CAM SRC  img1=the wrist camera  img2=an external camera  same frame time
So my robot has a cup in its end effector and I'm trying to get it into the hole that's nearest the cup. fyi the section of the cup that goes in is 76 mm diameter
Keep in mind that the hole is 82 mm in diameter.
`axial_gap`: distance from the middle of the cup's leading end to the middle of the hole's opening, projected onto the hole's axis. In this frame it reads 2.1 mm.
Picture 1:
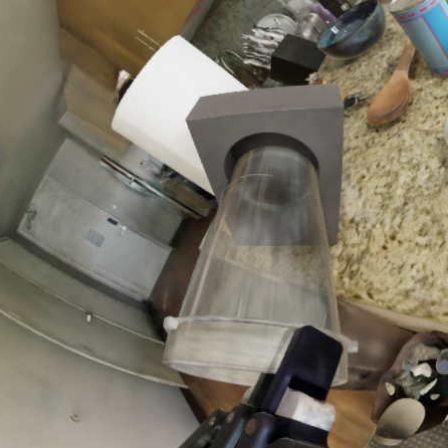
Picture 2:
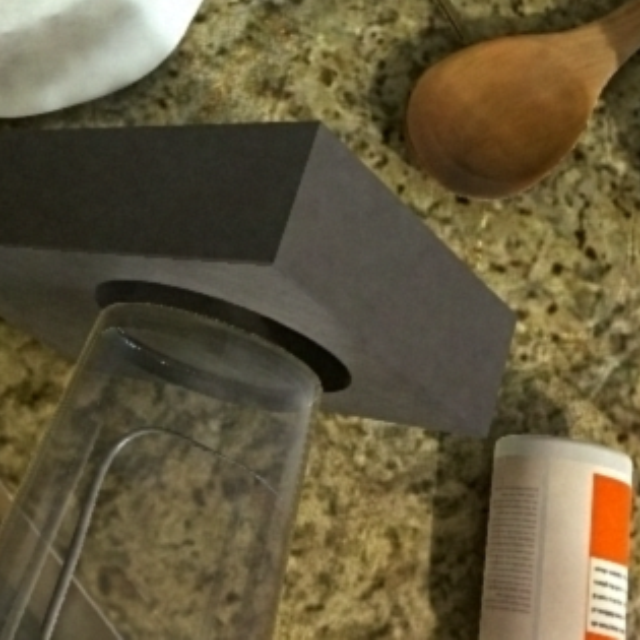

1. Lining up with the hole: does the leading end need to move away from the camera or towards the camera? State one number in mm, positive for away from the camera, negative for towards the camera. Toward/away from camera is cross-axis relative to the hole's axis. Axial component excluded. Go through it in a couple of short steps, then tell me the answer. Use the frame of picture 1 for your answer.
Picture 1: leading end at (274, 178), hole at (271, 172)
Picture 2: leading end at (210, 346), hole at (219, 338)
Let g be the gap along the axis, d the offset away from picture 1's camera, and s the offset to the right in picture 1
s ≈ 3.5 mm
In picture 1 it looks 4.1 mm out along the axis: 0.67 g + 0.74 d - 0.01 s = 4.1
In picture 2 it looks 3.2 mm out along the axis: 0.97 g + 0.12 d + 0.22 s = 3.2
Solving: g = 2.0 mm, d = 3.7 mm
=> -3.7
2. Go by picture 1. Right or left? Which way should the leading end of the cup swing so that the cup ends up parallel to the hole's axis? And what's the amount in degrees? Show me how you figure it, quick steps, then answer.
Leading end at (274, 178)
50 mm back along its center line: (270, 224)
If it were straight, that would be at (269, 224)
The difference has a component of 0.9 px right
At about 1.37 px/mm, that's 0.9 / 1.37 = 0.7 mm
Its back end leans asin(0.7 / 50) = 1° that way, so its leading end points left
=> right, 1°
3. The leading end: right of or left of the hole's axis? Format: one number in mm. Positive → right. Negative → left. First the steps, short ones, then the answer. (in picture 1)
Leading end at (274, 178), hole at (271, 172)
Gap along the axis ≈ 2.1 mm
Pushed straight in, it lands at (275, 176)
Its miss has a component of 4.1 px right
Scale that way ≈ 1.17 px/mm
Offset = 4.1 / 1.17 = 3.5 mm
=> 3.5
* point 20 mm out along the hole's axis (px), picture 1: (269, 189)
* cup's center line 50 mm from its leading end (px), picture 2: (159, 504)
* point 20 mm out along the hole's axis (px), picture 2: (198, 400)
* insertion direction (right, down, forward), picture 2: [0.36, -0.87, 0.35]
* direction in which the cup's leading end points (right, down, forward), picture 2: [0.34, -0.88, 0.34]
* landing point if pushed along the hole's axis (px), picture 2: (213, 340)
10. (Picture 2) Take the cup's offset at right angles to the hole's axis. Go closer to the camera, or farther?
Closer.
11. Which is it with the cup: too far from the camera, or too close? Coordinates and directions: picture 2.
Too far from the camera, 4.8 mm.
